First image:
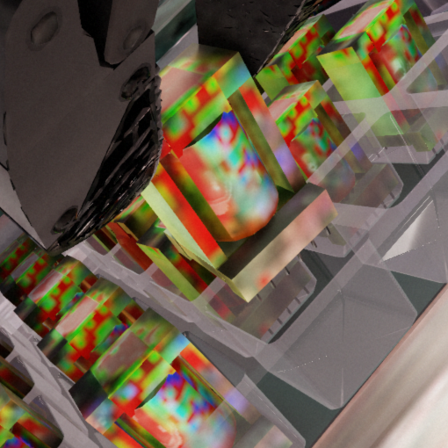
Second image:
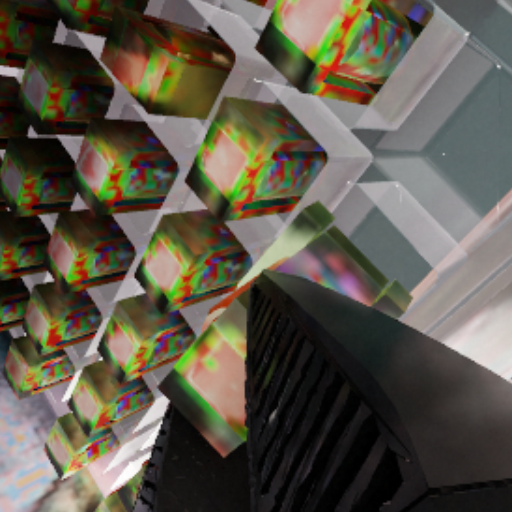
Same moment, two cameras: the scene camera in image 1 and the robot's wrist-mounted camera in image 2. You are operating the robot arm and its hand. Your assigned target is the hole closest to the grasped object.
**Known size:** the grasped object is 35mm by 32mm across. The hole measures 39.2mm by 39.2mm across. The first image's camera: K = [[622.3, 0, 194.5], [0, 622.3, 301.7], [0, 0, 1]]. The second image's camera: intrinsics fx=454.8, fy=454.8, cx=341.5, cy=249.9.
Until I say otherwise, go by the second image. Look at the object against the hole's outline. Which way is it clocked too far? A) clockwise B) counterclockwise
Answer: A

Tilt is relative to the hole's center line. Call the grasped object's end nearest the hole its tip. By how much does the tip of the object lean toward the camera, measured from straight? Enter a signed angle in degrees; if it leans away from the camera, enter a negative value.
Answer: -6°

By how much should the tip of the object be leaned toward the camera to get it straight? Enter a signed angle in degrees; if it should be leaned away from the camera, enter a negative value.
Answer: 6°

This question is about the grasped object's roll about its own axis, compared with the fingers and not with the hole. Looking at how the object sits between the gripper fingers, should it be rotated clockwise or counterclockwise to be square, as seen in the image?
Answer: Counterclockwise

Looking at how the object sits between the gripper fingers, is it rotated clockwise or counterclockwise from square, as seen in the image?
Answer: Clockwise

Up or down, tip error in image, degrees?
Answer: Up 12°

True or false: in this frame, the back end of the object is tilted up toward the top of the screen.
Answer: False
